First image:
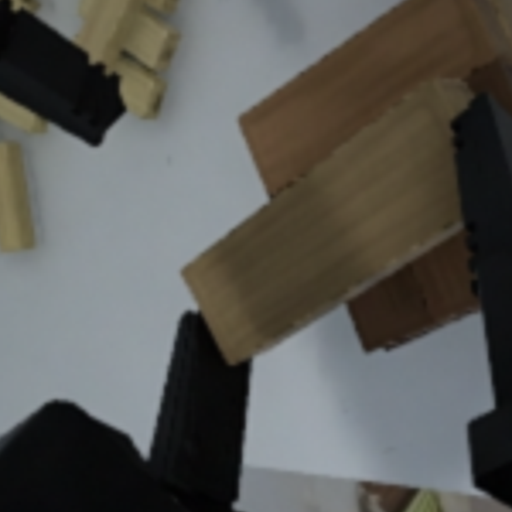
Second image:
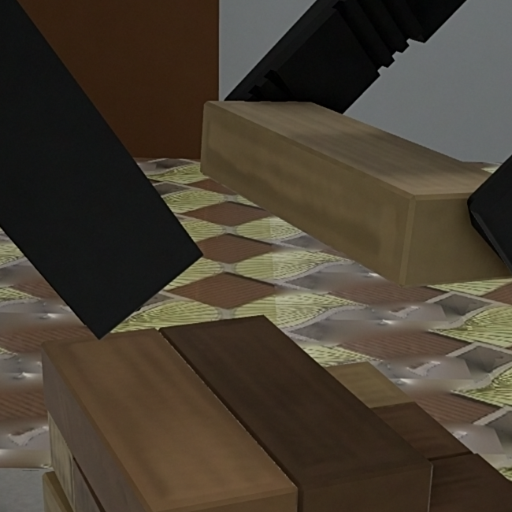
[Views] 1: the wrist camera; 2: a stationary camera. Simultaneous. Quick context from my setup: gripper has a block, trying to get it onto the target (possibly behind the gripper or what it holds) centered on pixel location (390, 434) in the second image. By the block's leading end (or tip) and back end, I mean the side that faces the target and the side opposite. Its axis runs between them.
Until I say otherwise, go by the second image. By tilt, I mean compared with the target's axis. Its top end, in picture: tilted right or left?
right
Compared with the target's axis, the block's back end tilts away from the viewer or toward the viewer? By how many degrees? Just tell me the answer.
2 degrees away
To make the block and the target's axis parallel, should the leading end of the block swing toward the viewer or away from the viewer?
Away
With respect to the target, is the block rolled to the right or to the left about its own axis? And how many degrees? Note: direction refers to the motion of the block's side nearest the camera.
6 degrees right
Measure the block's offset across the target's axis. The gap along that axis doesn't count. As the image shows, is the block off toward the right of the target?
No
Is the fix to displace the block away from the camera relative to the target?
Yes
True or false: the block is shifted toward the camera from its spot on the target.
True
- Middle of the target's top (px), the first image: [454, 262]
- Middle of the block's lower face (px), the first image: [355, 228]
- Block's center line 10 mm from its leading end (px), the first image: [327, 235]
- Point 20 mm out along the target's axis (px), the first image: [414, 271]
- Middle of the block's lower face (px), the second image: [344, 220]
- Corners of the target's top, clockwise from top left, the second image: [307, 418], [416, 401], [477, 451], [360, 472]
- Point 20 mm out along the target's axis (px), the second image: [397, 330]
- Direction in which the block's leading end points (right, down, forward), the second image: [-0.10, 0.91, 0.40]
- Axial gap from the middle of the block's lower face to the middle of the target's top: 39.8 mm
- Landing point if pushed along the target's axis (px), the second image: [333, 438]
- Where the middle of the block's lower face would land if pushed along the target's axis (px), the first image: [445, 219]
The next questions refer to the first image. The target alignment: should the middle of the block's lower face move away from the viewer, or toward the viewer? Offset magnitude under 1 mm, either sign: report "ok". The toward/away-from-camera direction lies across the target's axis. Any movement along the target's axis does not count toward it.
ok
